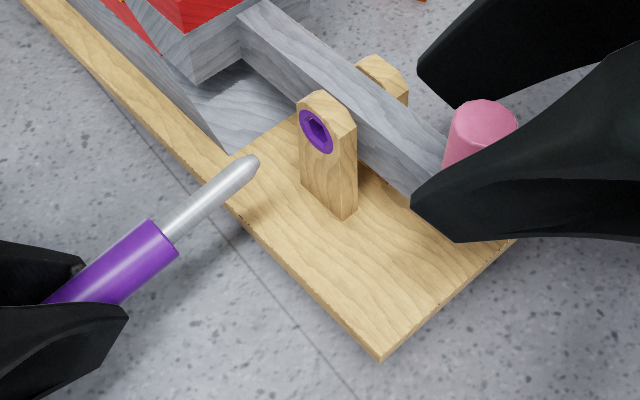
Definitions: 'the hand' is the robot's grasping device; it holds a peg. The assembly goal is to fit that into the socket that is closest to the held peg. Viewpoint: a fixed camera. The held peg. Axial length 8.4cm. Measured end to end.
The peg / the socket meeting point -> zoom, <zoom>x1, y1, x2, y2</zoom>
<zoom>140, 0, 370, 230</zoom>
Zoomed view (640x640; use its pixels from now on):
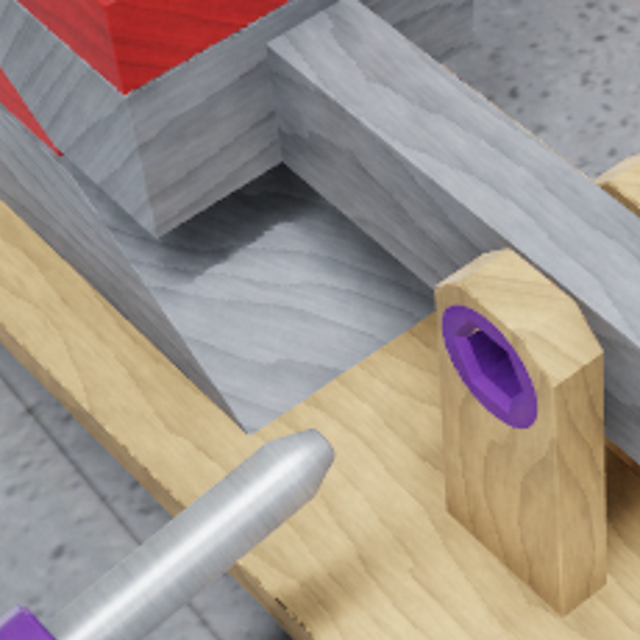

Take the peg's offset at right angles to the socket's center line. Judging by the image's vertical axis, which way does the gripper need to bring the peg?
Down

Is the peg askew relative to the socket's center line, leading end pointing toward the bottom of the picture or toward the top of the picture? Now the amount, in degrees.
4.8° up

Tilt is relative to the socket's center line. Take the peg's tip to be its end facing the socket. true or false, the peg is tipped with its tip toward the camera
true

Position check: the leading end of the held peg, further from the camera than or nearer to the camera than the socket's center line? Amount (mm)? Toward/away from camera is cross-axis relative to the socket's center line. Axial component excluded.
5 mm nearer

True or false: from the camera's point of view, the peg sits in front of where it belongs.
True

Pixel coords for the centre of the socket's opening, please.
(491, 366)

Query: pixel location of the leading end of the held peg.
(324, 441)

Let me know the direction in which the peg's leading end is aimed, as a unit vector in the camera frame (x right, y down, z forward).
[0.74, -0.64, 0.21]

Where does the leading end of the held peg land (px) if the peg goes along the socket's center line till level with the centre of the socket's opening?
(488, 328)

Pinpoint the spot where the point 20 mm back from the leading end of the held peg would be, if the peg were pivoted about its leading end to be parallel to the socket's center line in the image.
(178, 542)

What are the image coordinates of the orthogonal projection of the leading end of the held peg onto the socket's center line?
(331, 478)
